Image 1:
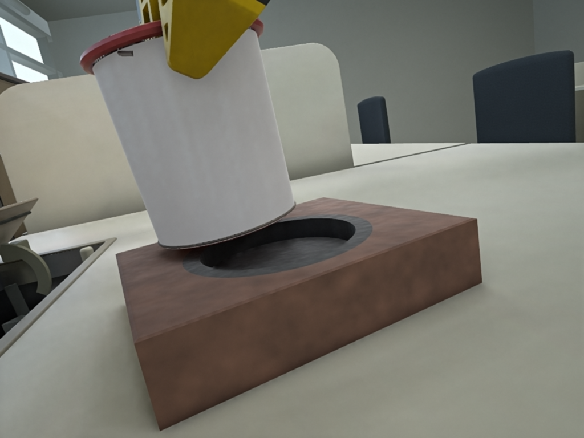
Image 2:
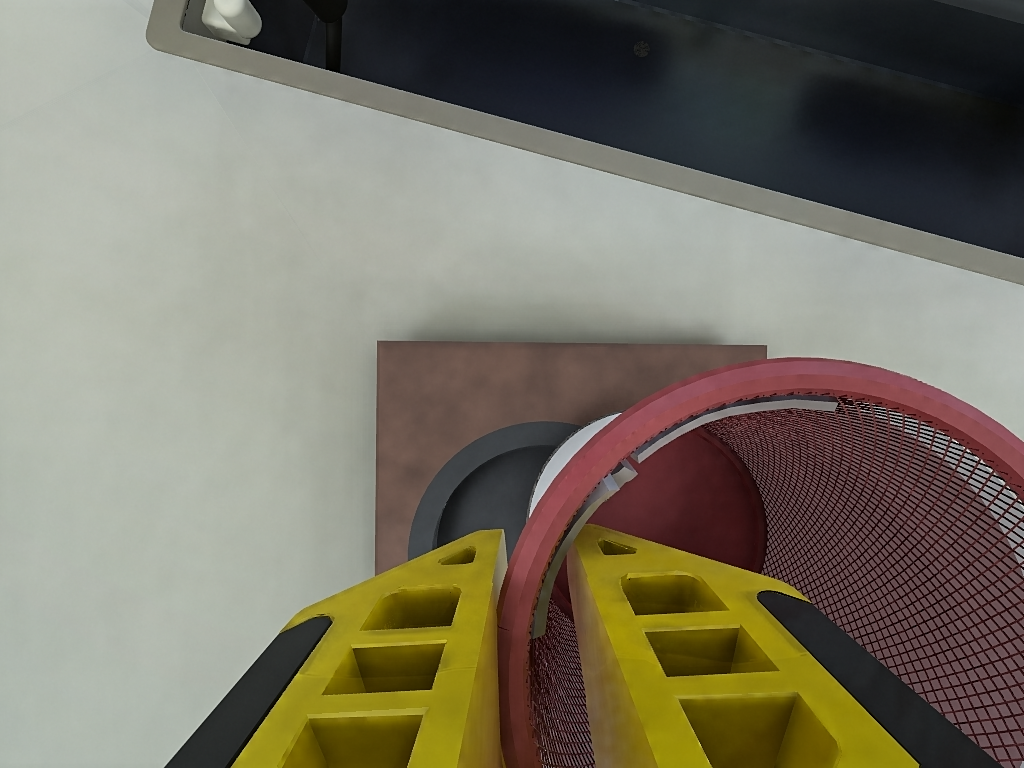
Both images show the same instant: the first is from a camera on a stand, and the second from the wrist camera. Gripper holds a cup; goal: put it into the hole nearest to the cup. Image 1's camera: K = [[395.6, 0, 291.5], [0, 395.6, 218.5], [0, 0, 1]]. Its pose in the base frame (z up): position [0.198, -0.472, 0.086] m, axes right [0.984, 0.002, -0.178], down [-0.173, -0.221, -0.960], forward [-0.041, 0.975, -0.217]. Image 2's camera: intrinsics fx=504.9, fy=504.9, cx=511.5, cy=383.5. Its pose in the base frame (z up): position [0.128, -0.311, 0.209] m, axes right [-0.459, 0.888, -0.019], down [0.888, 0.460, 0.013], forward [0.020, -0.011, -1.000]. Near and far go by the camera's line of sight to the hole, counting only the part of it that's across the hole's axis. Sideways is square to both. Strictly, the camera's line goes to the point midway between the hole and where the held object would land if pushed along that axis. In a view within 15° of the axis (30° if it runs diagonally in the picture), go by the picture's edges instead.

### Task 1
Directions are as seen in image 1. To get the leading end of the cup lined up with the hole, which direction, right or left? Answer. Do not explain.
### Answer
Right
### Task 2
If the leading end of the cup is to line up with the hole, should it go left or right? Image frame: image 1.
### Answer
Right
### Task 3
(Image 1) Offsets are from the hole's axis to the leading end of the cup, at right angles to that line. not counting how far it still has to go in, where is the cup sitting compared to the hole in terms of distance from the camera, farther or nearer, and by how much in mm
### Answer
farther, 26.9 mm
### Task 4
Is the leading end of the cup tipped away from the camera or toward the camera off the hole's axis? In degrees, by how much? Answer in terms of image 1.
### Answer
1° away
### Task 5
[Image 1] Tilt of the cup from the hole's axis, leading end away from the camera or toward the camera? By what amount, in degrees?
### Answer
1° away
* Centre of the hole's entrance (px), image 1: (277, 239)
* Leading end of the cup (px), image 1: (229, 223)
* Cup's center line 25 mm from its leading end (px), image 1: (216, 181)
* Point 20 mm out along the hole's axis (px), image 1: (270, 202)
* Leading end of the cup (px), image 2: (646, 528)
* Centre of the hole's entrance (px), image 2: (545, 559)
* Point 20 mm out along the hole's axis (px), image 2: (548, 582)
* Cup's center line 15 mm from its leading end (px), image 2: (658, 539)
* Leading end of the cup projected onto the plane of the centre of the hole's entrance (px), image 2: (640, 521)
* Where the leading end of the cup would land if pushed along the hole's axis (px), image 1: (232, 237)
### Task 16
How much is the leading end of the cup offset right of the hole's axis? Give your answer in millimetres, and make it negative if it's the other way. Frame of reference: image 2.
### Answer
+35.8
